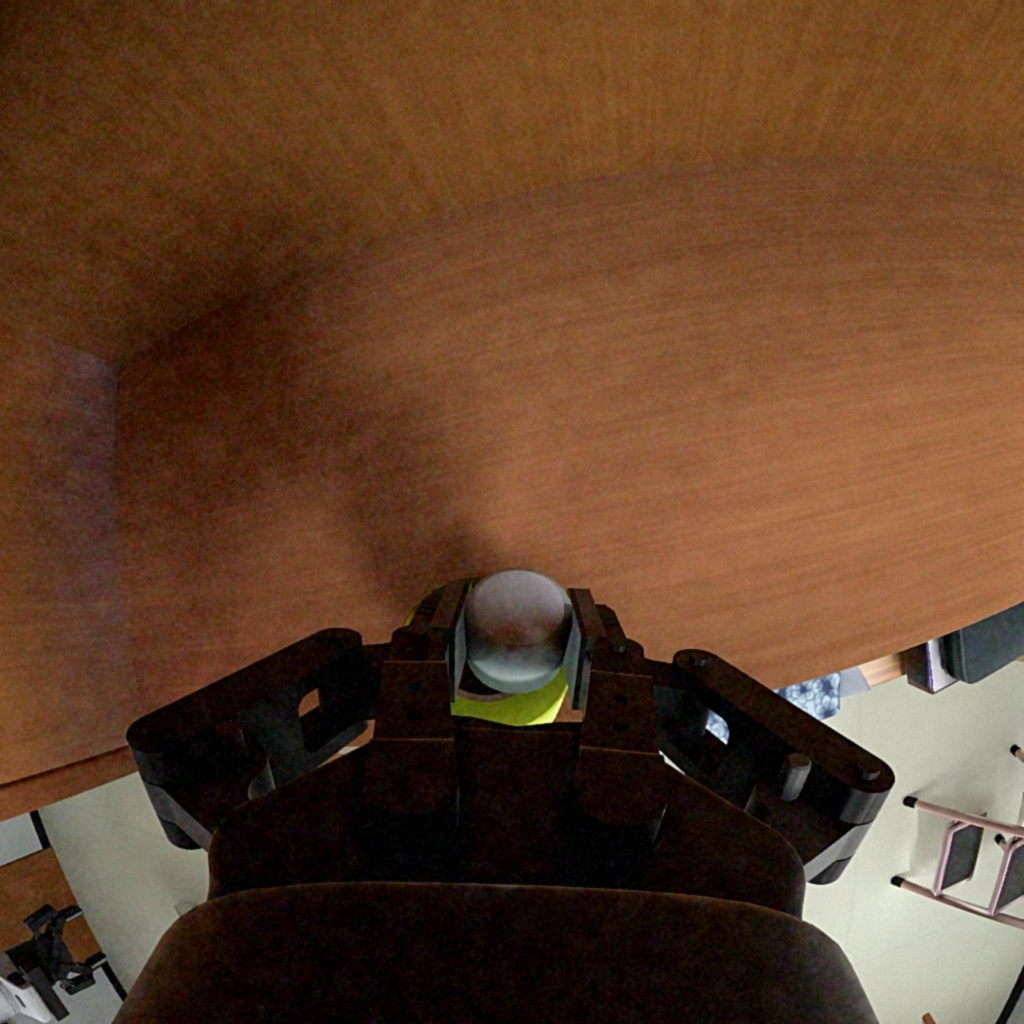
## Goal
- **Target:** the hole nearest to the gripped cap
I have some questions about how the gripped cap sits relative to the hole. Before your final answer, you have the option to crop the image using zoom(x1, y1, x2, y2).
zoom(370, 580, 630, 840)
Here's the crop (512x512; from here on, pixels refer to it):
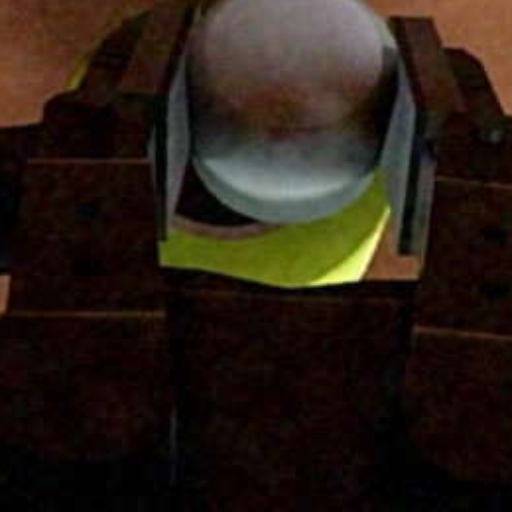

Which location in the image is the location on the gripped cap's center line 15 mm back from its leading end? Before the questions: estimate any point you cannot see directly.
[290, 85]

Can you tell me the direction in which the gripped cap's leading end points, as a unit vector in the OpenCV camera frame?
[-0.04, 0.71, 0.70]

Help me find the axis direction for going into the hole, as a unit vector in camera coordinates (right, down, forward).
[-0.04, 0.65, 0.76]

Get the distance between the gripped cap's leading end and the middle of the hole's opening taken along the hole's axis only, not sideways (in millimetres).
3.7

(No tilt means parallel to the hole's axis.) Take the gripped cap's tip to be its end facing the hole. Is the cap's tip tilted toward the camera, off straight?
Yes.

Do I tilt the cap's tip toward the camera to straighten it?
No.

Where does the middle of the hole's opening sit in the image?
[226, 136]

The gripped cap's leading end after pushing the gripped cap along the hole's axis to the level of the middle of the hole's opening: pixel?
[284, 145]

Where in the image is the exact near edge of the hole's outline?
[220, 226]

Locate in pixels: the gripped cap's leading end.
[286, 136]

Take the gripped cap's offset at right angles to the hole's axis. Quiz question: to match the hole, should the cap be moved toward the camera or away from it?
Away from it

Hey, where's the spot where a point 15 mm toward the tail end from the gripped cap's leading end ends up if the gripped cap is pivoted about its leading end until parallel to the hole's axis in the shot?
[290, 93]

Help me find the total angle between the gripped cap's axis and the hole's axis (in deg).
5
